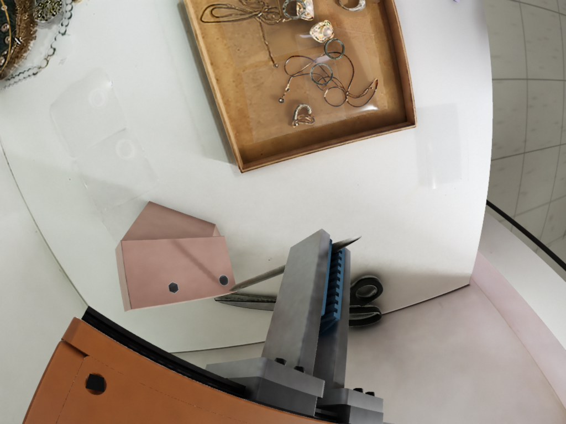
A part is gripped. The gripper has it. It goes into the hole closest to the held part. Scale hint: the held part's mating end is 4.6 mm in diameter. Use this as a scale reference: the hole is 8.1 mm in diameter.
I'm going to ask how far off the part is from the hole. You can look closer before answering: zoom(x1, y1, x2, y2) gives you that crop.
zoom(180, 240, 280, 340)
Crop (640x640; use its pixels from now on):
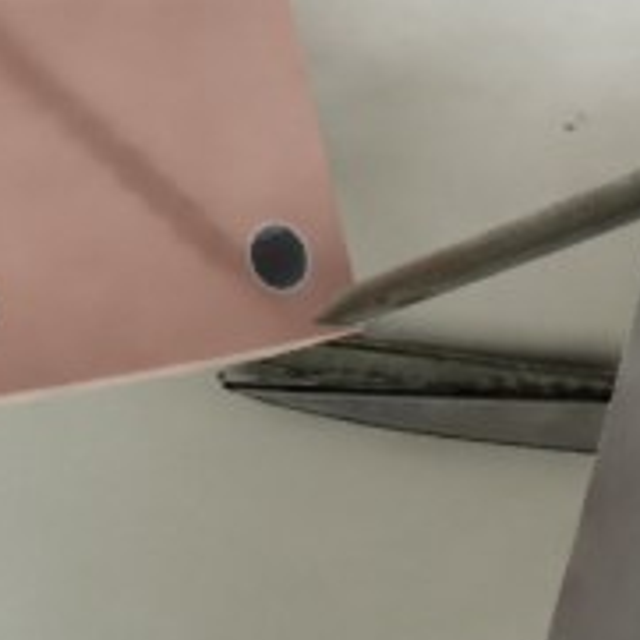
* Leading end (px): (315, 320)
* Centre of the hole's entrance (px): (279, 256)
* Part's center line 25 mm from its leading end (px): (423, 278)
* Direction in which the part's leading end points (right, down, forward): [-0.61, 0.40, 0.68]
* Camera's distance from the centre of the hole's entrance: 22.2 cm
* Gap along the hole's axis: 2.5 mm
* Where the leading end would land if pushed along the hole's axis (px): (304, 323)

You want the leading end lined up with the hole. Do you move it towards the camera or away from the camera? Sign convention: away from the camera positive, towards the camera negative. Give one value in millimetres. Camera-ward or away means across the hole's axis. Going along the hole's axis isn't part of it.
-0.2

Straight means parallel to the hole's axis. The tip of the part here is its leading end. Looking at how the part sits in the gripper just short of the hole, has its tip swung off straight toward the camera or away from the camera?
Its tip has swung 3° away from the camera.

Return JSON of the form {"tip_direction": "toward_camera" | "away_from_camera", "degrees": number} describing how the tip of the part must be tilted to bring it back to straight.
{"tip_direction": "toward_camera", "degrees": 3}

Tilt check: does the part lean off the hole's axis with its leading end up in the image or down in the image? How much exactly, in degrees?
2° down
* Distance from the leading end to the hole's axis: 8.6 mm
